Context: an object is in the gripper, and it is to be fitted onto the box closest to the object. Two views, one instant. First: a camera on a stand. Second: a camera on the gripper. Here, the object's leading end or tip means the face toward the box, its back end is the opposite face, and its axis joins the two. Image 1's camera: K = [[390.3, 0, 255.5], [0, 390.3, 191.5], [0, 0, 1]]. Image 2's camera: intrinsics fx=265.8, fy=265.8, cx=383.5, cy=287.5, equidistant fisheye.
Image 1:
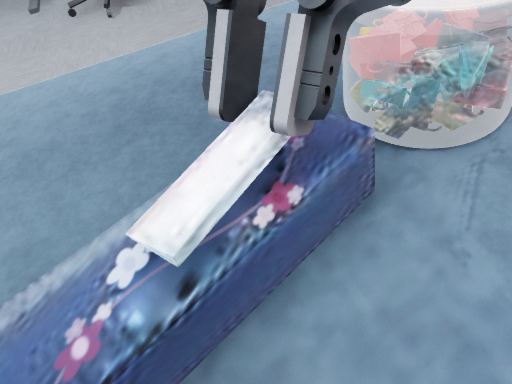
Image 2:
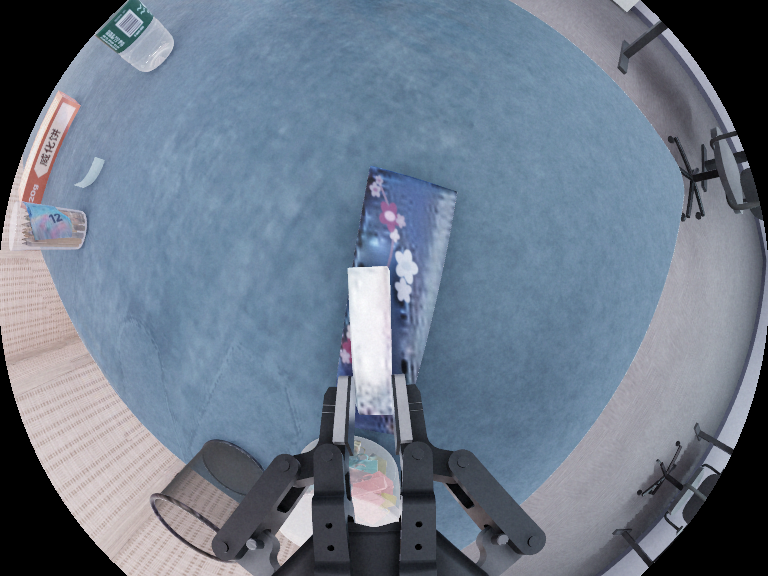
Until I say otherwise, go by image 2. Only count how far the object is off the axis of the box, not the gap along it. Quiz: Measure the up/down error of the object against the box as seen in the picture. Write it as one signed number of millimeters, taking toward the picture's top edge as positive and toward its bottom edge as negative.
-14.6 mm
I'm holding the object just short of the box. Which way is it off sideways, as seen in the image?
Left.
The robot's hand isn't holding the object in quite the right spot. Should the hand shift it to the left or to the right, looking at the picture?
It should shift it to the right.
